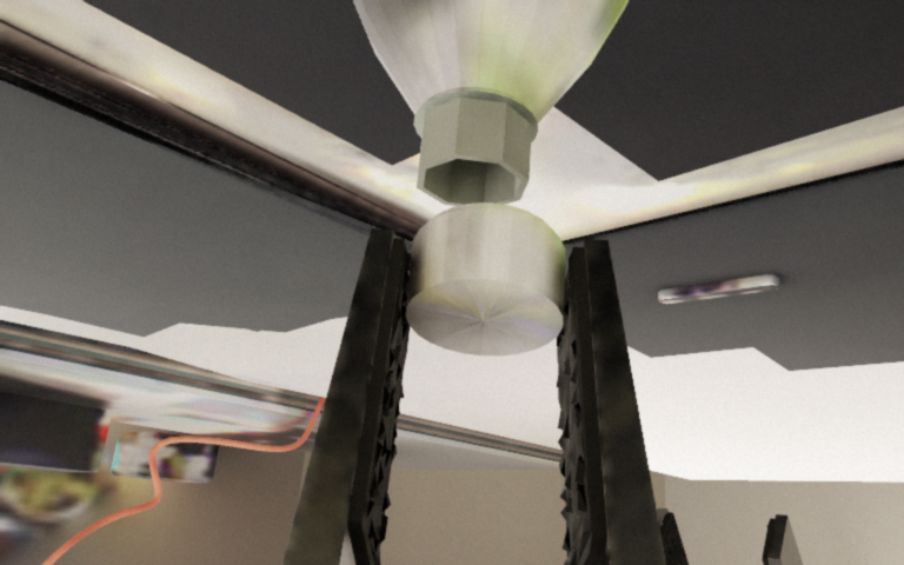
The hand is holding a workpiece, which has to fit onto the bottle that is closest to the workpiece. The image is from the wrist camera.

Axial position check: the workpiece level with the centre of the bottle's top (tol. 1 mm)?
No
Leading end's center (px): [488, 245]
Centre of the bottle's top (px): [471, 183]
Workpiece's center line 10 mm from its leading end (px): [485, 290]
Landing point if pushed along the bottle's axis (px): [493, 175]
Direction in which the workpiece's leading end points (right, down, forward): [0.08, -0.85, 0.53]
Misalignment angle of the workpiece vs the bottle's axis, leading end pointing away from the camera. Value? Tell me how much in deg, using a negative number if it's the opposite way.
+12
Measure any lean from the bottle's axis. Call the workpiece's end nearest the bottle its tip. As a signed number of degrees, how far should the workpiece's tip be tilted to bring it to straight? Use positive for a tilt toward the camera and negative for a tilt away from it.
+12°
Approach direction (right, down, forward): [0.08, -0.94, 0.33]
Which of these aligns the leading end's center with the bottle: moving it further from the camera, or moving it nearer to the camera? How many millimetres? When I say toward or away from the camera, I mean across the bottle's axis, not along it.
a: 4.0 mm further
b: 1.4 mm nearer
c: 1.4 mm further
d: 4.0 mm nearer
a
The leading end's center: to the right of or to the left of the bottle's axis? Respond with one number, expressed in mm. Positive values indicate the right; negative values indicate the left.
+4.2
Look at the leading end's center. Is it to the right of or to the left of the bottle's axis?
Right
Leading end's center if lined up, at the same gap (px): [466, 252]
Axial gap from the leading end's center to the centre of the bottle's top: 14.9 mm
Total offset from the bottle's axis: 5.8 mm
